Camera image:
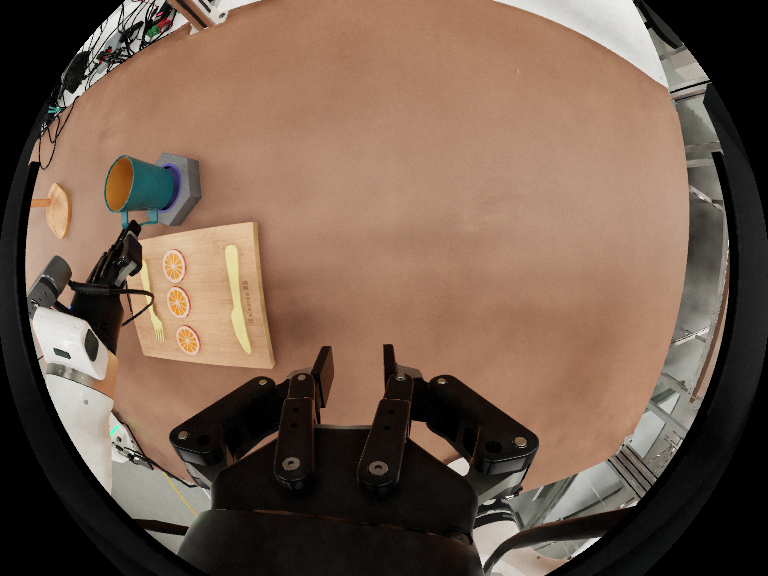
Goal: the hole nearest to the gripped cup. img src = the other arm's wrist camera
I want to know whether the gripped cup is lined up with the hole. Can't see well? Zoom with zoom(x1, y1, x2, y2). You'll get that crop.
zoom(100, 110, 220, 230)
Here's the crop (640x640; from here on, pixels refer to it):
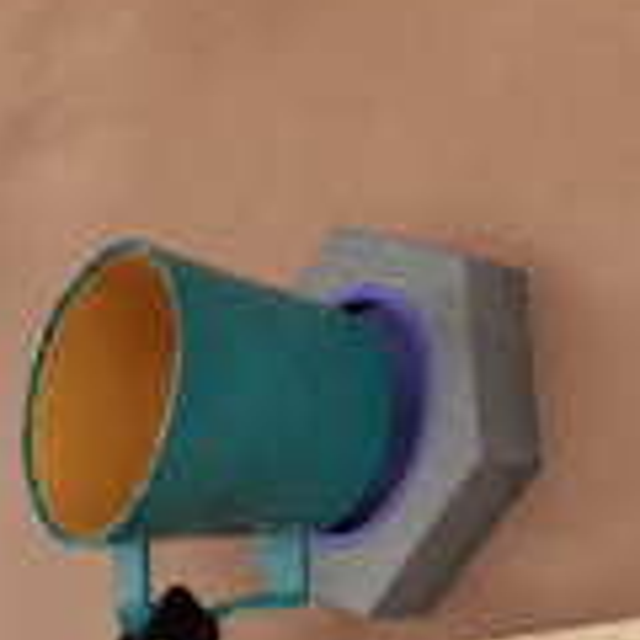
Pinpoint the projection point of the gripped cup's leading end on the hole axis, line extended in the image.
(336, 415)
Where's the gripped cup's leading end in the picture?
(323, 422)
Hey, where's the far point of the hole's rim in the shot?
(272, 409)
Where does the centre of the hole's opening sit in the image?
(342, 416)
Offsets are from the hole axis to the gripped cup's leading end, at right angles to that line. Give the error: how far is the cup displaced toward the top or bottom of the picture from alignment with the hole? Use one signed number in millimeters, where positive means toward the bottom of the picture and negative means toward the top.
+3 mm
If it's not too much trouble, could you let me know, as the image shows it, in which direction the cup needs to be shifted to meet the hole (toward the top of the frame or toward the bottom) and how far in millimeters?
Toward the top of the frame, 3 mm
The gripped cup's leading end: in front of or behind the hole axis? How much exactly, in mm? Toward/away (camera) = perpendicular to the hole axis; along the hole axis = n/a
Can't tell exactly from this view: probably between 0 mm and 11 mm behind. I'd look again from closer, or from another side.
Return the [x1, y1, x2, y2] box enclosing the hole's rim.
[269, 299, 424, 536]
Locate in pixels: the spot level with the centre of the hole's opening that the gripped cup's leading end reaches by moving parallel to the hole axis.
(330, 423)
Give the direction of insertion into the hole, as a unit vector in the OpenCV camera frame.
[-0.03, -0.23, 0.97]
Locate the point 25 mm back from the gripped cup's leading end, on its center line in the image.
(270, 415)
